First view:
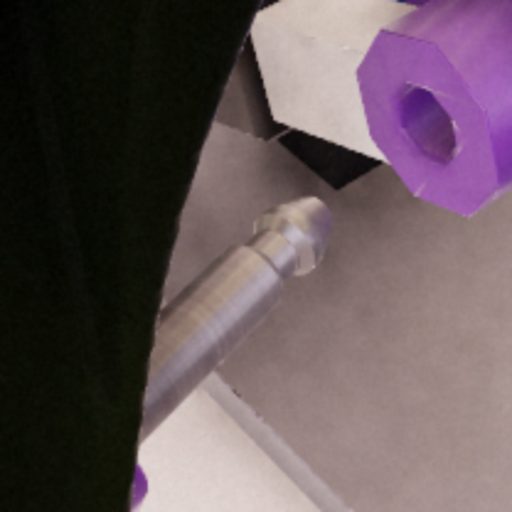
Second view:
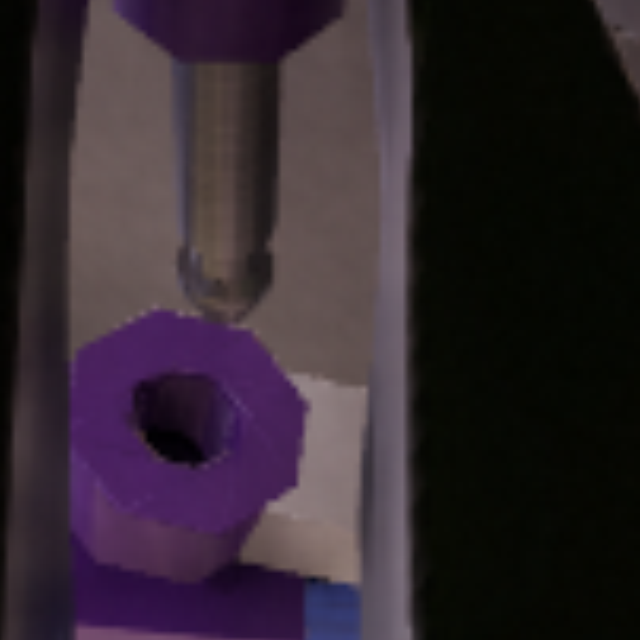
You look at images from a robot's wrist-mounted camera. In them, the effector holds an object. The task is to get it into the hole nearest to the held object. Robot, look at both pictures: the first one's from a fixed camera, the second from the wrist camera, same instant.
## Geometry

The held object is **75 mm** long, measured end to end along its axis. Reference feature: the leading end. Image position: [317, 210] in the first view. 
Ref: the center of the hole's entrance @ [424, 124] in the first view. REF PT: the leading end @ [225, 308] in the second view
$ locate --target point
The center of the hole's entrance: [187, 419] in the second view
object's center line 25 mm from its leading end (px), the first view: [170, 356]
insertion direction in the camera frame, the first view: [0.76, -0.50, 0.41]
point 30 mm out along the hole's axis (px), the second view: [264, 242]
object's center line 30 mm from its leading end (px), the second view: [227, 63]
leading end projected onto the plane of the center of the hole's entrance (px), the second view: [184, 402]
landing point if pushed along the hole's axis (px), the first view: [429, 138]

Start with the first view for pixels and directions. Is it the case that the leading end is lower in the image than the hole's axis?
yes

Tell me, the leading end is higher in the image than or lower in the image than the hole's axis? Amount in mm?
lower, 2 mm

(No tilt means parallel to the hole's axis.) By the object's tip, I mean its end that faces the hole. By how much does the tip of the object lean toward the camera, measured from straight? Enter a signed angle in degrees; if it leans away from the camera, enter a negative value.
-9°

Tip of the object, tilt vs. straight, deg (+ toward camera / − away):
-9°

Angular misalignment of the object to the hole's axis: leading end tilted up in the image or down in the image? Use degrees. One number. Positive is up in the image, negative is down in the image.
+10

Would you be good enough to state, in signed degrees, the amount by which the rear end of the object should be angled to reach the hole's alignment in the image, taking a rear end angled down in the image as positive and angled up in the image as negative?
-10°

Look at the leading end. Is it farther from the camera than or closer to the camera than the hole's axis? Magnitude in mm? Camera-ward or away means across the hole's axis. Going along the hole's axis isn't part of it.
farther, 1 mm
